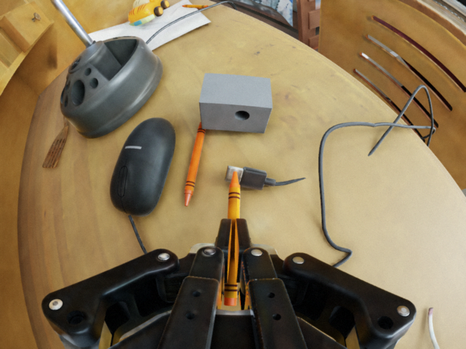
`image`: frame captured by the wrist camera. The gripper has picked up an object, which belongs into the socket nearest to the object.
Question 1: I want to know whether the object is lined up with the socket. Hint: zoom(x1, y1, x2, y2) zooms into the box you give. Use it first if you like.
zoom(130, 70, 300, 240)
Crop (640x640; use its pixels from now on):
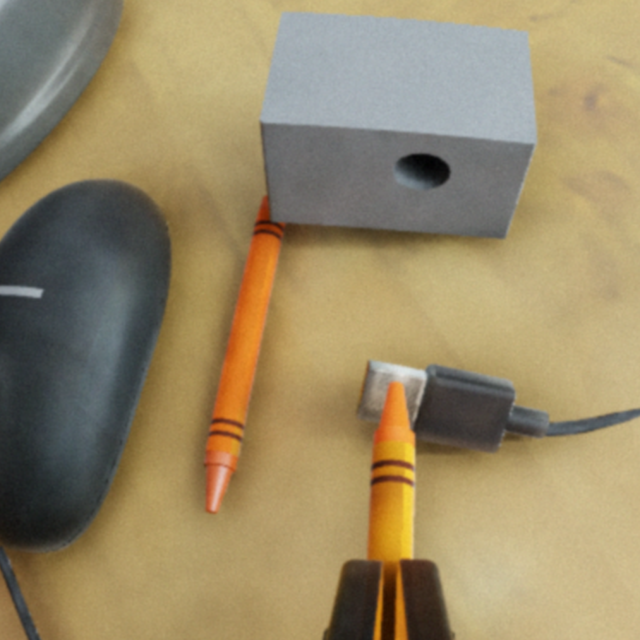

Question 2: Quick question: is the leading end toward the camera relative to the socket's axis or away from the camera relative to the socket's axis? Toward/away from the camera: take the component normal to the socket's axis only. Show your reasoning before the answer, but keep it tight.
Leading end at x=395, y=383, socket at x=421, y=172
Gap along the axis ≈ 50.6 mm
Pushed straight in, it lands at x=406, y=176
Its miss has a component of 5.1 px away from the camera
Scale that way ≈ 2.81 px/mm
Offset = 5.1 / 2.81 = 1.8 mm
Final answer: Away

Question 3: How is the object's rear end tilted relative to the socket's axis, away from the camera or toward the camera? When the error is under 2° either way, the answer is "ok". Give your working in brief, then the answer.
If it were straight, the object would be seen about 66° from end-on
It's seen about 61° from end-on
Its rear end leans 66 - 61 = 5° toward the camera, so its leading end points away from the camera
Final answer: Toward

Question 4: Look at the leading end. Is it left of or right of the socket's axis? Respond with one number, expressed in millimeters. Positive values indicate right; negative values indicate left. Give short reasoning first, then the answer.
Leading end at x=395, y=383, socket at x=421, y=172
Gap along the axis ≈ 50.6 mm
Pushed straight in, it lands at x=406, y=176
Its miss has a component of 15.3 px left
Scale that way ≈ 4.53 px/mm
Offset = 15.3 / 4.53 = 3.4 mm
Final answer: -3.4
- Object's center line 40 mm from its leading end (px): x=388, y=586
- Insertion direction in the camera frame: [0.05, -0.92, 0.40]
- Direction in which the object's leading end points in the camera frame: [0.04, -0.88, 0.48]
